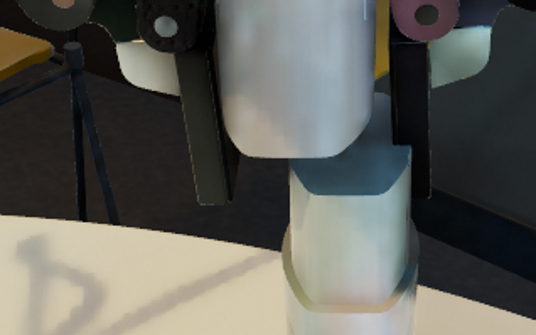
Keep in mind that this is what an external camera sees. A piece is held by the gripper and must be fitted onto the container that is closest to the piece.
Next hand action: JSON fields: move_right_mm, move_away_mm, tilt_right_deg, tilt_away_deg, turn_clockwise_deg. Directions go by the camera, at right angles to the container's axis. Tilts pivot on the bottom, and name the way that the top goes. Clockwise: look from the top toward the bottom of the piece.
{"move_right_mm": 9.9, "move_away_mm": -0.6, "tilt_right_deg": -1, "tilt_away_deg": -6, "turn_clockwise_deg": 0}
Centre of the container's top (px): (349, 139)
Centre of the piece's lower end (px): (298, 106)
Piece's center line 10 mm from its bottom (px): (297, 57)
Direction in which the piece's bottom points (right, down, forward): [0.02, 0.83, 0.56]
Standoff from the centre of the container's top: 7.5 mm
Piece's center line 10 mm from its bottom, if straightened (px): (296, 60)
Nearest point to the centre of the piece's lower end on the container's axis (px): (349, 106)
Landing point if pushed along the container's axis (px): (299, 139)
